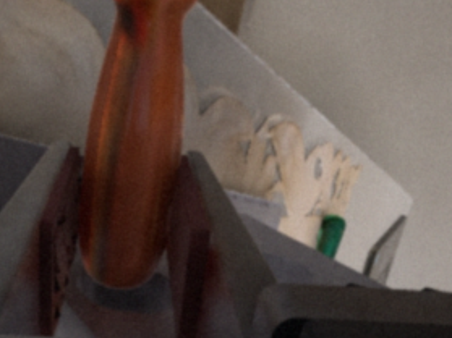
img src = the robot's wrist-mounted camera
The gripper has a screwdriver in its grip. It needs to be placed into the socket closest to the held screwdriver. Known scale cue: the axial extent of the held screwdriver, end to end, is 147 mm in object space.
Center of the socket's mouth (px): [131, 287]
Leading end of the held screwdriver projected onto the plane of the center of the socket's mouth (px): [117, 282]
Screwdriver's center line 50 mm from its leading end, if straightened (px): [148, 50]

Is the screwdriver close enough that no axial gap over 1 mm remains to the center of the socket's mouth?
Yes

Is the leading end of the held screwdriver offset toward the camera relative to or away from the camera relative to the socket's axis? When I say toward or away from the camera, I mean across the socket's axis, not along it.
Away

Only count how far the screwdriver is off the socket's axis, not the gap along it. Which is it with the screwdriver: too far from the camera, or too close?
Too far from the camera, 1.7 mm.

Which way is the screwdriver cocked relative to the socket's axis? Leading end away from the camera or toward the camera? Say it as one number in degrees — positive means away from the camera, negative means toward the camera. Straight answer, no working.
2

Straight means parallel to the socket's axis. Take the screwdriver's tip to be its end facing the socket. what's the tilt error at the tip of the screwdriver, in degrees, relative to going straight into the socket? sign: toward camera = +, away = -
-2°

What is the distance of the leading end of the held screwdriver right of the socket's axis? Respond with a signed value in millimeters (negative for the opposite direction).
-3.2

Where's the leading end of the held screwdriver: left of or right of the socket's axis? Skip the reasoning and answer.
Left
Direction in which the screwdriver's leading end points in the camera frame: [-0.15, 0.91, 0.39]
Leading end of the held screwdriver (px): [117, 281]
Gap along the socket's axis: 0.2 mm
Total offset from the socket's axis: 3.6 mm
